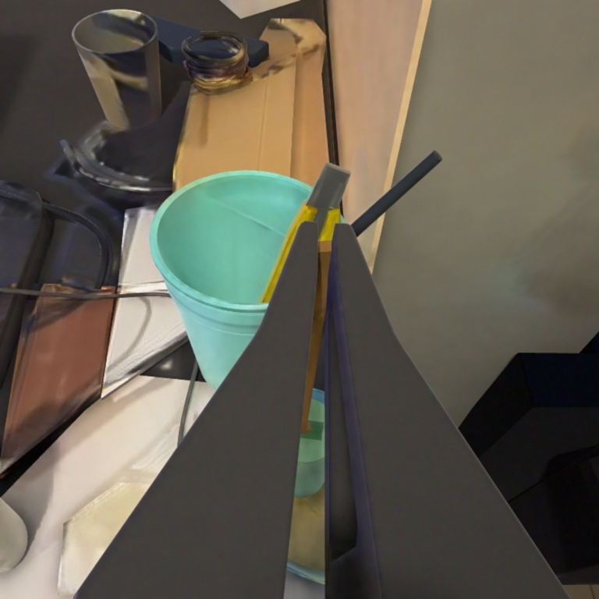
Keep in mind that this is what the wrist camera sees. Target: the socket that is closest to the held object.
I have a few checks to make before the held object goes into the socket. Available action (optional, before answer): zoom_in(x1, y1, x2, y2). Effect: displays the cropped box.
zoom_in(250, 380, 350, 480)
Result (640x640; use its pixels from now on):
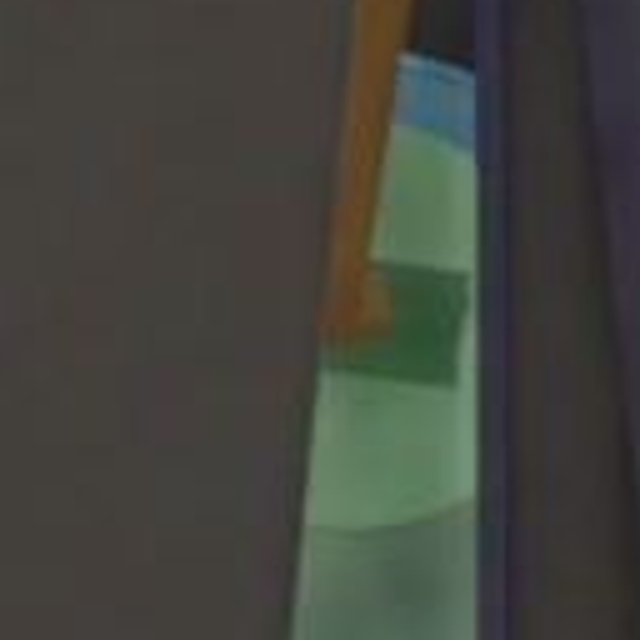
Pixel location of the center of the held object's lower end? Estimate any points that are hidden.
[304, 327]
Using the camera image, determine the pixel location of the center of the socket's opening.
[351, 315]
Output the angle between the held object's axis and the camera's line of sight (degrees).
19°
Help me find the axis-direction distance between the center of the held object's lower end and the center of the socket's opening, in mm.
11.4 mm
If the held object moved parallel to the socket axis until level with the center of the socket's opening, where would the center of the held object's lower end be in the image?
[297, 390]
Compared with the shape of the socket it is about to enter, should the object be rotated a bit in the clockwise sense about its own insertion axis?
Yes
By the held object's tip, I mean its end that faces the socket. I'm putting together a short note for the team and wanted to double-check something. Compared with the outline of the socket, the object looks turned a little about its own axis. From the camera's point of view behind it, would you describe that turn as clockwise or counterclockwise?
Counterclockwise
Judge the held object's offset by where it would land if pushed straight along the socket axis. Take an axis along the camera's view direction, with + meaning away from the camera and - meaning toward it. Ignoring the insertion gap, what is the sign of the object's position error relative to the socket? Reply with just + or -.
-
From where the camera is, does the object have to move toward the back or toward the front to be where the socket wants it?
back
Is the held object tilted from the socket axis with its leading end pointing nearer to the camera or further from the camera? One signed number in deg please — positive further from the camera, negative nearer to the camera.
1
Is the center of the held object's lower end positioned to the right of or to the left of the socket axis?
left
